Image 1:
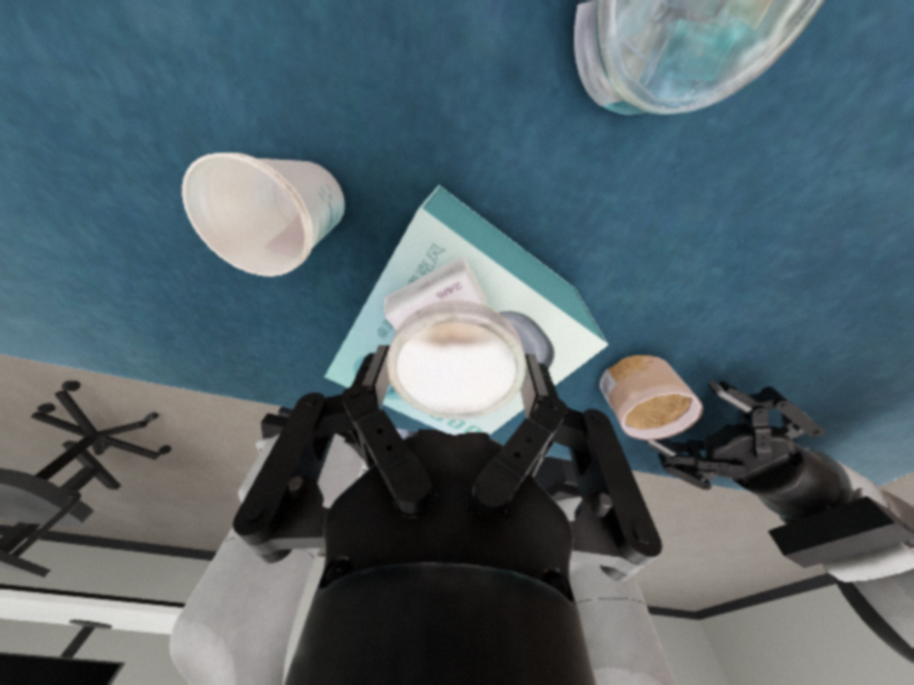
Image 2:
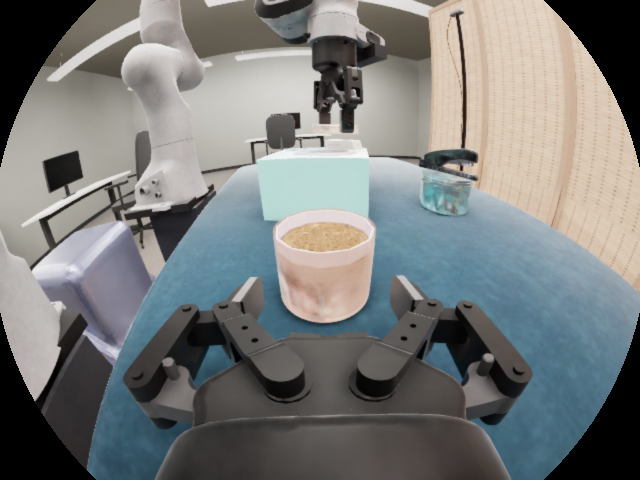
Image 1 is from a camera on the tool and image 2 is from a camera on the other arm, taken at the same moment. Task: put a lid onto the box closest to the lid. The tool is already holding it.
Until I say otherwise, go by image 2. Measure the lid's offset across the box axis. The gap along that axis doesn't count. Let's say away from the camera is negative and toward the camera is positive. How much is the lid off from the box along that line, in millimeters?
-11.5 mm
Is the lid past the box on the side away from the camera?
Yes
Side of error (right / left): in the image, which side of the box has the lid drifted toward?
Right
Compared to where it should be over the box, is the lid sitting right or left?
right
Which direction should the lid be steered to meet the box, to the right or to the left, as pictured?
It should be steered to the left.
